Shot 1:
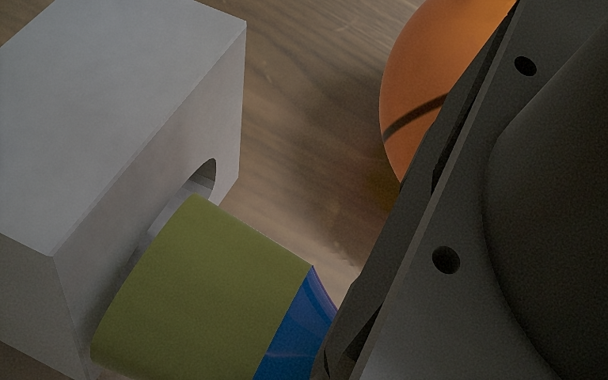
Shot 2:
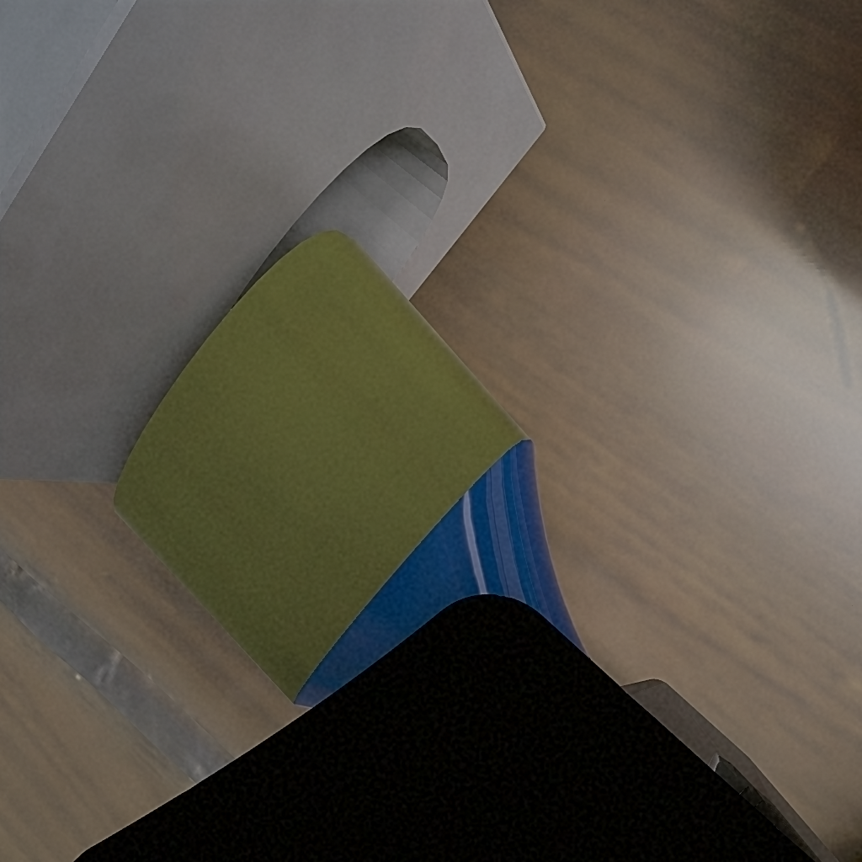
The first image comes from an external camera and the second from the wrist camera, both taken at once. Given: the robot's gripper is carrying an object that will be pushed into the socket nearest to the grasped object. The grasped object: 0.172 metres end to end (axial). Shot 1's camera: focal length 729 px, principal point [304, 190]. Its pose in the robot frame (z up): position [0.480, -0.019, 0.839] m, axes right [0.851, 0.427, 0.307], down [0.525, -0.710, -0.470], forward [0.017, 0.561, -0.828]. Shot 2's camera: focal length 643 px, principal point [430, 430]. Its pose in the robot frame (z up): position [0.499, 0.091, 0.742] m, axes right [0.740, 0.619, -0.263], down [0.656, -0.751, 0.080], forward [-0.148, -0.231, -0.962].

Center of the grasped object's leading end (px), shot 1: [148, 273]
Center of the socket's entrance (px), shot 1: [169, 232]
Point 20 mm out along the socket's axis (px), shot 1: [230, 260]
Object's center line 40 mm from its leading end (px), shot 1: [283, 339]
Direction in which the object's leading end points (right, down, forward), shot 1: [-0.90, -0.41, 0.12]
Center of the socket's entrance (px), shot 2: [323, 288]
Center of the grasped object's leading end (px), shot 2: [246, 386]
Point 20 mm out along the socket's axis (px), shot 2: [405, 368]
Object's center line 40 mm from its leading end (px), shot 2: [432, 578]
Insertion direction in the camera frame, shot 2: [-0.65, -0.66, 0.38]
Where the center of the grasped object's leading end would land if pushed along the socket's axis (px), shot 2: [229, 366]
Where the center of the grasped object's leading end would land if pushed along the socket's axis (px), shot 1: [133, 265]
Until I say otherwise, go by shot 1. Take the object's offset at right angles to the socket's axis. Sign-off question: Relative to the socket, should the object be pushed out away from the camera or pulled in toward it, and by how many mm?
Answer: Out away from the camera, 14 mm
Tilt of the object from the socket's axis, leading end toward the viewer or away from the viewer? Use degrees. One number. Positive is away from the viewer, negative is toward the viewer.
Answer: -4
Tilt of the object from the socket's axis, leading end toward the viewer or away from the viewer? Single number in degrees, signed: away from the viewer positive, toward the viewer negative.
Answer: -4
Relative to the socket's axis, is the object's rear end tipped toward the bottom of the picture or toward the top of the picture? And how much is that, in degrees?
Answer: 0 degrees
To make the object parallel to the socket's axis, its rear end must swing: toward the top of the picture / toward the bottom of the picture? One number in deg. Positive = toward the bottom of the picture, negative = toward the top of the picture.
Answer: 0
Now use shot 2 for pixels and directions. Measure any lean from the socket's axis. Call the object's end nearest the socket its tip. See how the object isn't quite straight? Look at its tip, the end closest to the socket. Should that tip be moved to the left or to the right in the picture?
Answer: Right
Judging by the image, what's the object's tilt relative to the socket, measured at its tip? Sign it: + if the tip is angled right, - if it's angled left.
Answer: -2°
